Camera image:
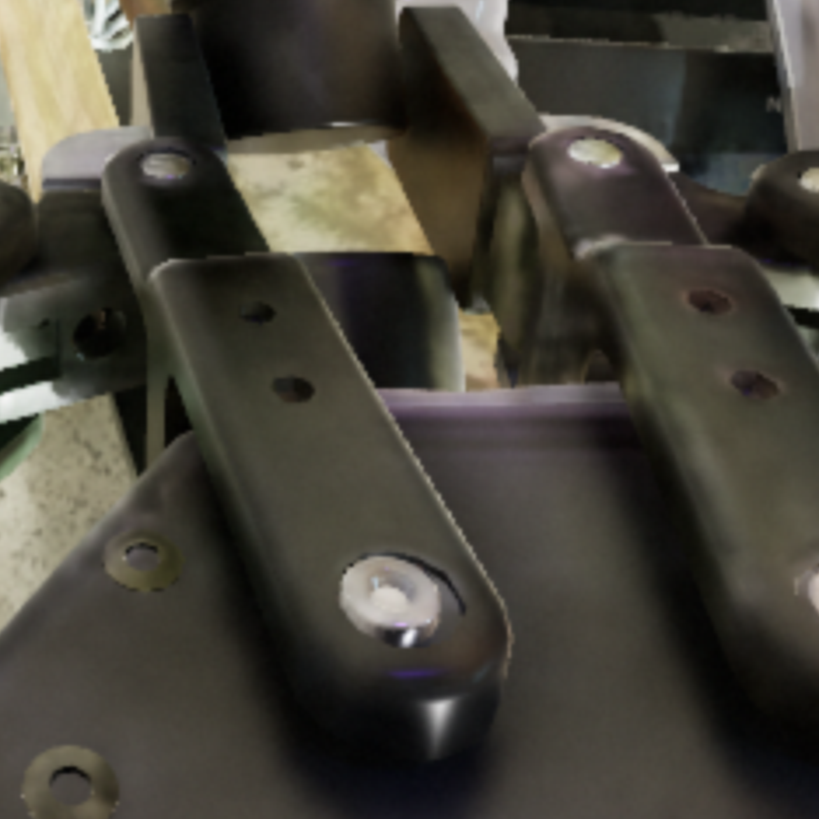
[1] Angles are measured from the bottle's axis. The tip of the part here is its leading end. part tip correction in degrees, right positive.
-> -2
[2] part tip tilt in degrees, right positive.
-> 2
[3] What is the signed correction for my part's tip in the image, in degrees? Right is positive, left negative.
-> -2°
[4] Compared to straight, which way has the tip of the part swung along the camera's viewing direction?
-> Away from the camera
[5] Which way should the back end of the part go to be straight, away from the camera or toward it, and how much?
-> Away from the camera, 5 degrees.
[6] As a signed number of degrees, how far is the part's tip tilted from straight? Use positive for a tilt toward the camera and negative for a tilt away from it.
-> -5°
